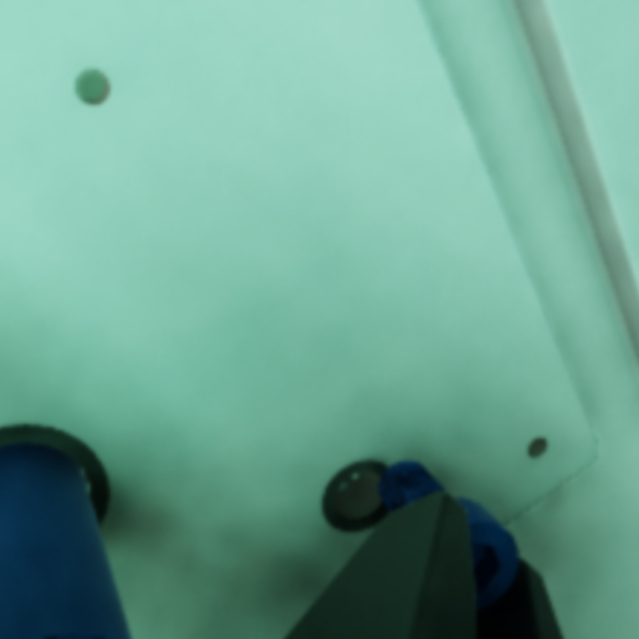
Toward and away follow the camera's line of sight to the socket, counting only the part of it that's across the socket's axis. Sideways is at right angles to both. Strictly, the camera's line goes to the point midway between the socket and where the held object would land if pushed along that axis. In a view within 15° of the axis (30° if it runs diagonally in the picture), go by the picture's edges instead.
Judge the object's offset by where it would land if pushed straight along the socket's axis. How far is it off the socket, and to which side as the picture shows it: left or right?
6.3 mm to the right
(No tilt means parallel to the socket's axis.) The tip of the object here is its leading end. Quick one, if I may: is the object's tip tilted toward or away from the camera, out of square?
Away
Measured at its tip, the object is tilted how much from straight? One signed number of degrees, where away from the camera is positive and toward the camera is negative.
+11°
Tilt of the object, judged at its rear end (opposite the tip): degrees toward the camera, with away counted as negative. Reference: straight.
11°
